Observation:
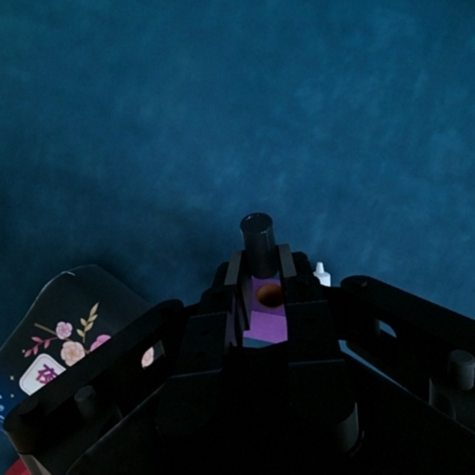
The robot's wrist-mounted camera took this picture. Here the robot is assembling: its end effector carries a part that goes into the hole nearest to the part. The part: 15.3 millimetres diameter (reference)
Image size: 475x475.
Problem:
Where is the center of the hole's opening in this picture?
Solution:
(271, 295)
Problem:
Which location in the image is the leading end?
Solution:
(264, 268)
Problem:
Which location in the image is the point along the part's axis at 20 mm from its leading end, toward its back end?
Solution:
(259, 240)
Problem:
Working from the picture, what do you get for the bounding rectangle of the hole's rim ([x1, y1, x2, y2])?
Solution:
[257, 284, 286, 307]
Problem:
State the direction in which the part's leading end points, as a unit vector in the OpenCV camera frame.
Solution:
[0.17, 0.72, 0.67]
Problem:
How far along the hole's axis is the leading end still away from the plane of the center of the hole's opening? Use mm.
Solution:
19 mm
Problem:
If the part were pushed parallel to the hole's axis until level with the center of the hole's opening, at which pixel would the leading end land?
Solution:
(264, 292)
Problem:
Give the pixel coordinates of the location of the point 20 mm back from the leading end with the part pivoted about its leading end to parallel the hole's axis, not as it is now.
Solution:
(263, 238)
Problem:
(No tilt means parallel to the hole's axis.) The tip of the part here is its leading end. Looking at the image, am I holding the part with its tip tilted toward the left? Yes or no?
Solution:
No
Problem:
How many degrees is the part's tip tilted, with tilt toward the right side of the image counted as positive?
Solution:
6°
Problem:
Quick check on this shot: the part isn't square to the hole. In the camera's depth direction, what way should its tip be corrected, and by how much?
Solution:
Toward the camera, 4°
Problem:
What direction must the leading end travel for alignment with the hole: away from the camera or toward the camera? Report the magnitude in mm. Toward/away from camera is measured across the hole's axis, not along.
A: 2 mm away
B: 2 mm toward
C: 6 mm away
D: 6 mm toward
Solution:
B
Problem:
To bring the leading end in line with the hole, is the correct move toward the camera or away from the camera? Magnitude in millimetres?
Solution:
2 mm toward
